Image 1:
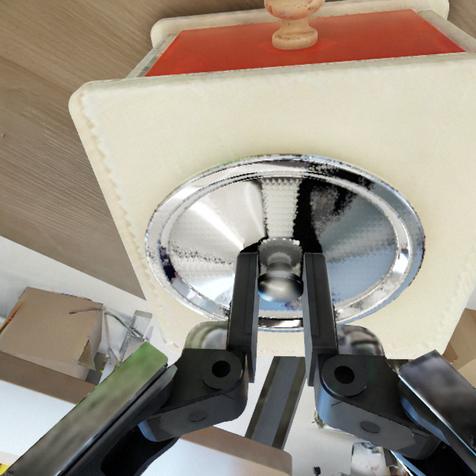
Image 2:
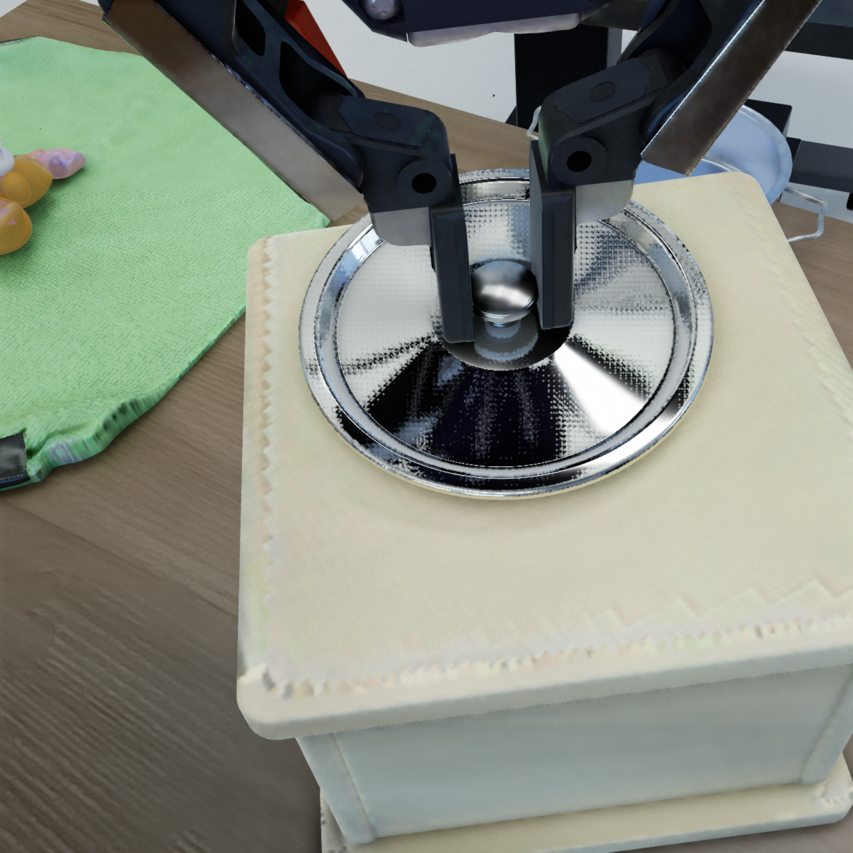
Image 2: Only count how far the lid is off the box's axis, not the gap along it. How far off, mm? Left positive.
9 mm

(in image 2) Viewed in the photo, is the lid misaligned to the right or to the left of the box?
Left

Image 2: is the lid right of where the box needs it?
no

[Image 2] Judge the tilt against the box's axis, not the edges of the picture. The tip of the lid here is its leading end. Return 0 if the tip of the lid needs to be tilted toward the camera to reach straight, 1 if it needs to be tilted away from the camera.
0

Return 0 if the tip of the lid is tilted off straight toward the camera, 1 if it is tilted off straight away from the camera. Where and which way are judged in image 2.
1

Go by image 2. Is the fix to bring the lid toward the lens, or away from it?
Toward the lens, 12 mm.
